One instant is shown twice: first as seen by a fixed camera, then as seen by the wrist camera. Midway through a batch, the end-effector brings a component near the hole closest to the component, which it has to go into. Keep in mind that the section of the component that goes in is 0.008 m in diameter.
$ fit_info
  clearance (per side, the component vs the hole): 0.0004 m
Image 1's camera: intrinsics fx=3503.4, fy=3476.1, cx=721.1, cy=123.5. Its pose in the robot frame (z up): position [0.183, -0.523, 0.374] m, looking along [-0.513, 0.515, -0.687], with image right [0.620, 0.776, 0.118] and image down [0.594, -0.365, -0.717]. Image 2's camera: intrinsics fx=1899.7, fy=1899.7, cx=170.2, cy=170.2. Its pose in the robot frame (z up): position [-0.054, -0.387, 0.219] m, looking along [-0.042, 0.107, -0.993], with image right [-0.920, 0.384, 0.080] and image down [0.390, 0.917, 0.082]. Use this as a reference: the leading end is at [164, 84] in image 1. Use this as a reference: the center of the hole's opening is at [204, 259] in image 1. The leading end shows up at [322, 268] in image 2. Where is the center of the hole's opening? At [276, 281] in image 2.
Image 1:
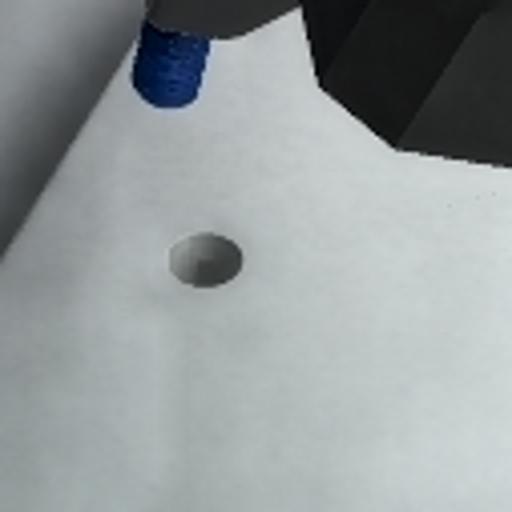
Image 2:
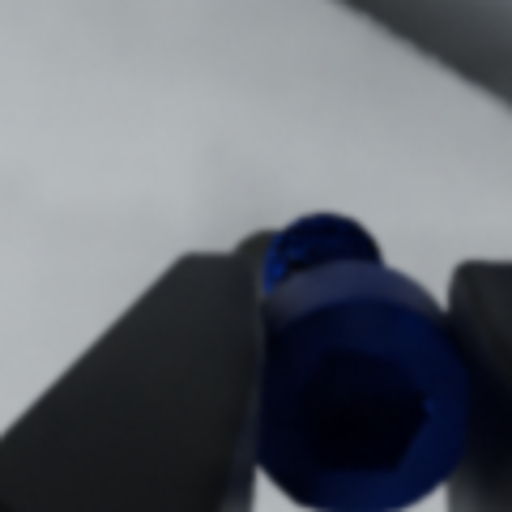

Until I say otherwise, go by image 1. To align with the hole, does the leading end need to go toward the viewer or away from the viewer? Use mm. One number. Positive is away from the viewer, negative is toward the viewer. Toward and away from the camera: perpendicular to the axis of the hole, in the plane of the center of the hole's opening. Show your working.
Leading end at [164, 84], hole at [204, 259]
Gap along the axis ≈ 31.6 mm
Pushed straight in, it lands at [162, 271]
Its miss has a component of 12.9 px toward the viewer
Scale that way ≈ 5.91 px/mm
Offset = 12.9 / 5.91 = 2.2 mm
Answer: 2.2

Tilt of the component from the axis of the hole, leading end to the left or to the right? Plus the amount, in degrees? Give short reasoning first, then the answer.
Leading end at [164, 84]
10 mm back along its center line: [178, 25]
If it were straight, that would be at [165, 20]
The difference has a component of 13.6 px to the right
At about 8.94 px/mm, that's 13.6 / 8.94 = 1.5 mm
Its tail end leans asin(1.5 / 10) = 9° that way, so its leading end points to the left
Answer: 9° left

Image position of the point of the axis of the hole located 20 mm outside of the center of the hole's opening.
[207, 143]

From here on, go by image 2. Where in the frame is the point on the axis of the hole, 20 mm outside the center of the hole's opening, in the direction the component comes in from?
[313, 319]

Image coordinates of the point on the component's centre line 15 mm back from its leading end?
[340, 335]

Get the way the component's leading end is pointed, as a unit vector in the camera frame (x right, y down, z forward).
[0.01, -0.22, 0.98]

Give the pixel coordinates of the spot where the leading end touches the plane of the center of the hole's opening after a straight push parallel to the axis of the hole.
[262, 218]

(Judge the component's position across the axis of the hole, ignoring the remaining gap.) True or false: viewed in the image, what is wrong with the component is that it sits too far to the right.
False

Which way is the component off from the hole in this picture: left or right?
left
